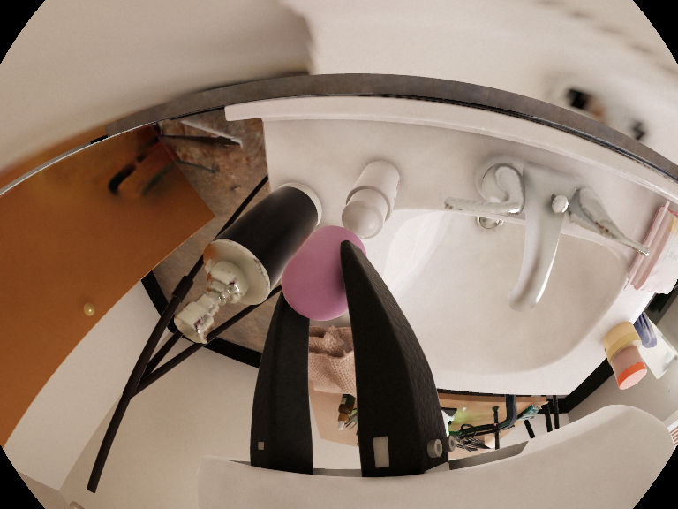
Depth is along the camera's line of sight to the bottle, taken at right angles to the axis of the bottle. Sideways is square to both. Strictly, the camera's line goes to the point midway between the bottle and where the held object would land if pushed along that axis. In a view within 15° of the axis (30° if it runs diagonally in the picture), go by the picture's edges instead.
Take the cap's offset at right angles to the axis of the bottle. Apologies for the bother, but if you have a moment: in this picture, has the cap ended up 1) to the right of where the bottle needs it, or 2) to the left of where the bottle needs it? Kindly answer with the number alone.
2
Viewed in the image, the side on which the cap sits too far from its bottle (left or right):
Left
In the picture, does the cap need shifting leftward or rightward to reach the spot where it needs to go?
It needs shifting rightward.
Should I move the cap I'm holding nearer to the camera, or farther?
I should move it nearer.
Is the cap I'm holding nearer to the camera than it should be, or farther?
It's farther than it should be.
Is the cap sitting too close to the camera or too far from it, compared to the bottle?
Too far
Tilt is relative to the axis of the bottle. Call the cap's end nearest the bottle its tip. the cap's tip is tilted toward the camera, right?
no
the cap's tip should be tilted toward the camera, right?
yes
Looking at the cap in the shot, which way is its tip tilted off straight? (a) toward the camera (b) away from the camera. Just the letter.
b
